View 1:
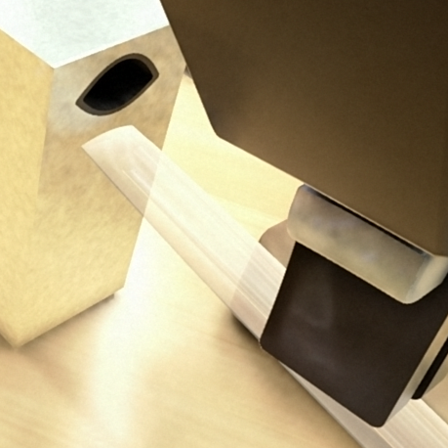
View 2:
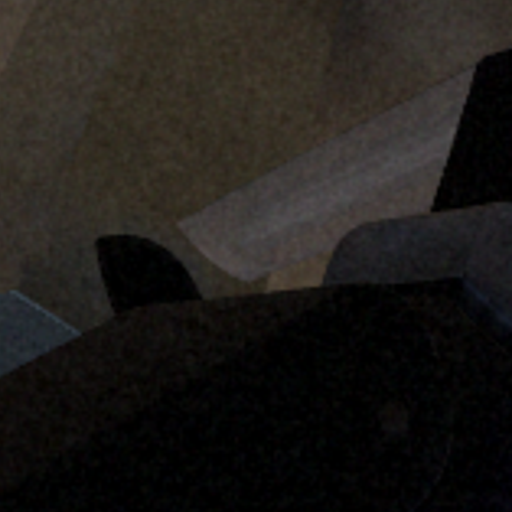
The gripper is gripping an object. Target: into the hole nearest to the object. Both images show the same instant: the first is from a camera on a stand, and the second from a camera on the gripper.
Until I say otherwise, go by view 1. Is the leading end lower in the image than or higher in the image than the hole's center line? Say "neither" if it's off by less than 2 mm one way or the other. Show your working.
Leading end at (107, 135), hole at (119, 84)
Gap along the axis ≈ 3.2 mm
Pushed straight in, it lands at (95, 126)
Its miss has a component of 47.6 px toward the bottom of the picture
Scale that way ≈ 5.59 px/mm
Offset = 47.6 / 5.59 = 8.5 mm
Answer: lower
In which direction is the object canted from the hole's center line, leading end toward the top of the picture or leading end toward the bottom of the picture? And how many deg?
7° up
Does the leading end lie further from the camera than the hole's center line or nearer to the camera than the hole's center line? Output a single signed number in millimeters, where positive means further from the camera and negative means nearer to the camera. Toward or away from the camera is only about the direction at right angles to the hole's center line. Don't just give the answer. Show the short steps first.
View 1: leading end at (107, 135), hole at (119, 84)
View 2: leading end at (212, 254), hole at (154, 295)
Let g be the gap along the axis, d the offset away from view 1's camera, and s the offset downward in view 1
s ≈ 8.5 mm
In view 1 it looks 3.5 mm out along the axis: 0.84 g + 0.55 d - 0.02 s = 3.5
In view 2 it looks -3.2 mm across the axis (down is positive): -0.99 d - 0.17 s = -3.2
Solving: g = 3.2 mm, d = 1.8 mm
Answer: 1.8
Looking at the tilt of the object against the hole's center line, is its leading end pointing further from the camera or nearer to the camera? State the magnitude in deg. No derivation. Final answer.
7° nearer
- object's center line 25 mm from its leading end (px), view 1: (200, 227)
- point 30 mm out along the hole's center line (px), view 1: (245, 173)
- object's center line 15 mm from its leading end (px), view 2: (300, 212)
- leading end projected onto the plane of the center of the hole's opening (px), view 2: (195, 258)
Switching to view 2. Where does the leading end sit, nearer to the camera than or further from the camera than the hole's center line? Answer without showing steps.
further
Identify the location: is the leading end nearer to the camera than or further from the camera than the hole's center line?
further
